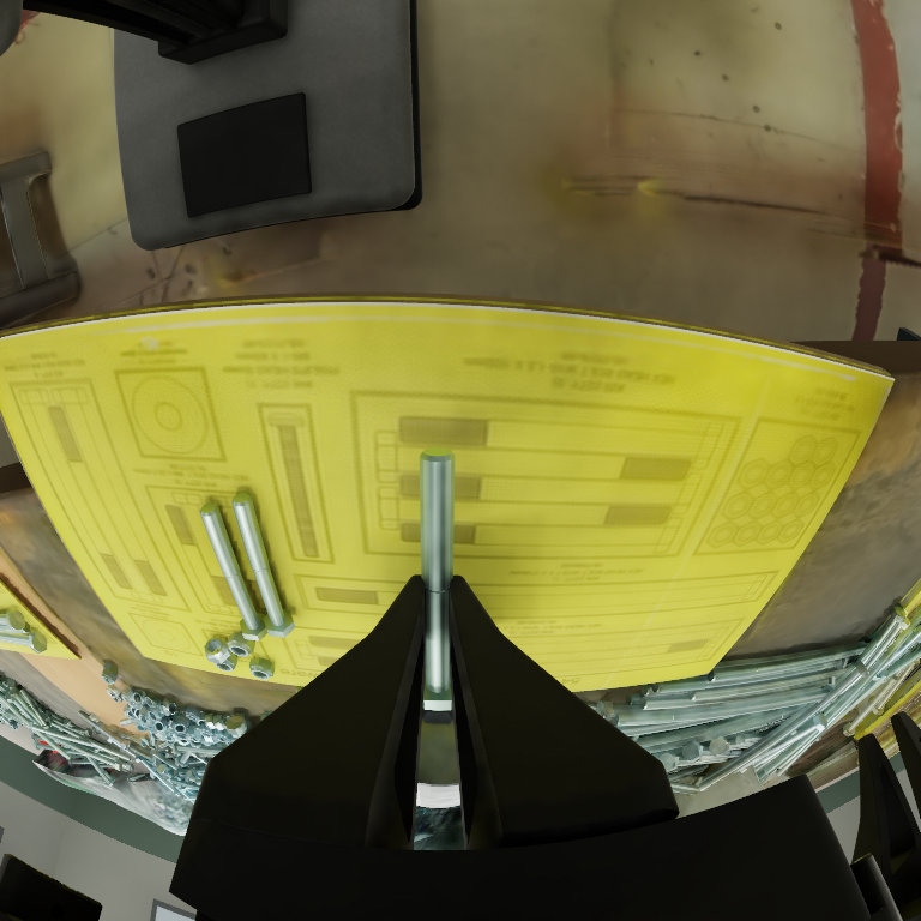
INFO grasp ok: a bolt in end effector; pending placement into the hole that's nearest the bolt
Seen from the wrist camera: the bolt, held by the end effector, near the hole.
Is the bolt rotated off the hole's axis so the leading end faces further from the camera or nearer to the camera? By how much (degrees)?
nearer, 16°

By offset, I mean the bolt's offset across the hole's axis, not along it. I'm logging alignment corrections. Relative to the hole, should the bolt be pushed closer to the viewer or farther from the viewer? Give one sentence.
It should be pushed farther from the viewer.

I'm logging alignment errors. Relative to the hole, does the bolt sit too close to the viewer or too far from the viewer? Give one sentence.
It sits too close to the viewer.

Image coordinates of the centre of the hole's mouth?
(437, 705)

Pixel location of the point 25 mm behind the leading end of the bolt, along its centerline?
(437, 634)

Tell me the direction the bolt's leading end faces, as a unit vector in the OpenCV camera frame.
[-0.02, 0.94, 0.33]

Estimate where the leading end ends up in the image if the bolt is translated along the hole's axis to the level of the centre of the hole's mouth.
(437, 719)

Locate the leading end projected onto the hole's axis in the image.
(438, 679)
